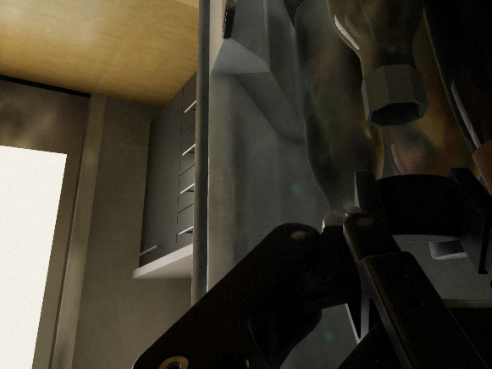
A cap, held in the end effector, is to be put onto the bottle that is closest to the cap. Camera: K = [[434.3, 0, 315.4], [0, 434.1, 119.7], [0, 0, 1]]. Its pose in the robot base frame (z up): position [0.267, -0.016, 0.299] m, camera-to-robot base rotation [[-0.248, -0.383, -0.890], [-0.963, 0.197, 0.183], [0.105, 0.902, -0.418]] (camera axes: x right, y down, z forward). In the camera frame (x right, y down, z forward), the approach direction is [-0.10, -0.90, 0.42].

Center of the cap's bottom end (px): [415, 183]
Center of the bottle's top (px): [396, 115]
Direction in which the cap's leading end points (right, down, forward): [0.03, -0.94, 0.34]
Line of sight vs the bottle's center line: 66 degrees
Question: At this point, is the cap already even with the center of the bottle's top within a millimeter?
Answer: No
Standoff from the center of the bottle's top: 30.0 mm
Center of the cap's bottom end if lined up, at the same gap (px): [411, 186]
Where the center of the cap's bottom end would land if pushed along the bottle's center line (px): [400, 110]
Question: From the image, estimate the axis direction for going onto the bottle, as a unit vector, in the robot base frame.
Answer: [0.00, 0.00, -1.00]
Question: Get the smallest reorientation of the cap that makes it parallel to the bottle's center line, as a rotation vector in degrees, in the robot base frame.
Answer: [9, 3, 0]
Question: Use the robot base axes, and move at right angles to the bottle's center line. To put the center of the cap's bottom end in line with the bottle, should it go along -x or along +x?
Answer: -x
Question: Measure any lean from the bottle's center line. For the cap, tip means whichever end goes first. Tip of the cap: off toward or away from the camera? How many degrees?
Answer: Toward, 3°
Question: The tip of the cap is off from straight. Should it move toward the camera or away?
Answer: away
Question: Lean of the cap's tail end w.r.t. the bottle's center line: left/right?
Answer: Left
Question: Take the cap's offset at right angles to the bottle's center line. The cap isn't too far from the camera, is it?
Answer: No, it isn't.
